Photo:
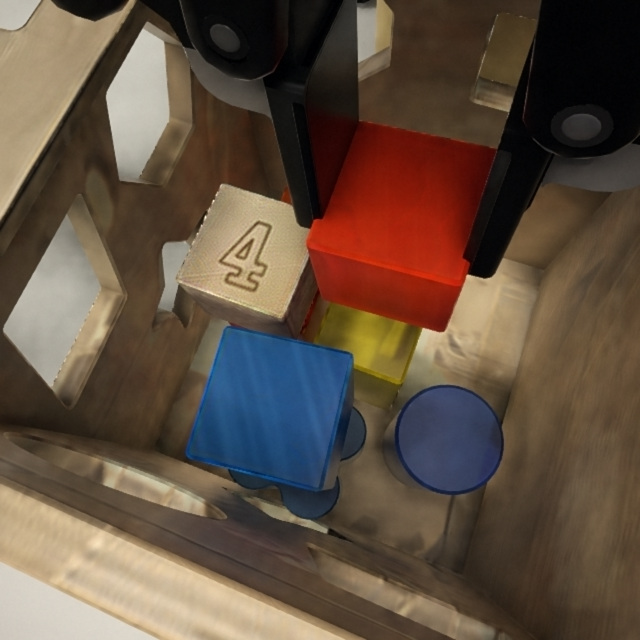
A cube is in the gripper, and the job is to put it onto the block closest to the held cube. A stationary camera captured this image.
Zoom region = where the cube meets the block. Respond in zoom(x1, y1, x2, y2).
zoom(240, 140, 550, 450)
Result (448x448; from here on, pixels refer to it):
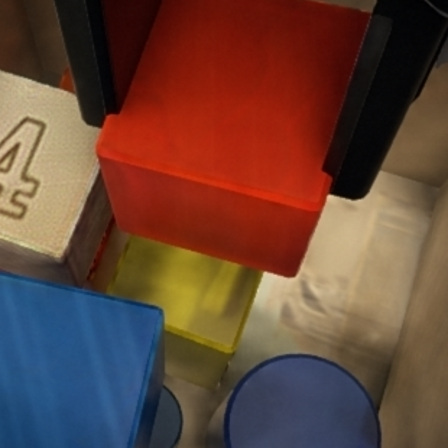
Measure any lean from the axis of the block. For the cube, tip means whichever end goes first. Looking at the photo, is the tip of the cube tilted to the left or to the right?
To the right.
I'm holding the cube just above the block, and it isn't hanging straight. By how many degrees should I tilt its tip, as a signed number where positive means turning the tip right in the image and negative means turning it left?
-3°
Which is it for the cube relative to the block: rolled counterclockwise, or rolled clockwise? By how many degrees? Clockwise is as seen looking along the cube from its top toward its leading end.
3° counterclockwise
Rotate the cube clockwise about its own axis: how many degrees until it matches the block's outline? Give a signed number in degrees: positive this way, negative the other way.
3
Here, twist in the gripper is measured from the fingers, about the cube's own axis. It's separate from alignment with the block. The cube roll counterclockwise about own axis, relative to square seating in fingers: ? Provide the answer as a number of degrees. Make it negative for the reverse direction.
1
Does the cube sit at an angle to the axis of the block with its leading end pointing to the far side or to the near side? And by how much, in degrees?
1° to the near side
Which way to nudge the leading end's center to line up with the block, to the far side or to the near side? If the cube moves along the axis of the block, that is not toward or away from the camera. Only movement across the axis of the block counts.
Near side
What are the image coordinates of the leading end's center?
(229, 174)
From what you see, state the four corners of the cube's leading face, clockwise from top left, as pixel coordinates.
(170, 77), (342, 118), (296, 282), (115, 231)
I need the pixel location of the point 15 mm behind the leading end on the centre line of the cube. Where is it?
(233, 128)
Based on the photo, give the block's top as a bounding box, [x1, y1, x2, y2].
[99, 181, 281, 355]
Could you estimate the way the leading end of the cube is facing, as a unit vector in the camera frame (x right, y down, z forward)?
[0.11, 0.32, 0.94]
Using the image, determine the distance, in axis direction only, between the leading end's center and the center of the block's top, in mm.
34.7
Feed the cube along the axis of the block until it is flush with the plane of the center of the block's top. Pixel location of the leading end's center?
(216, 244)
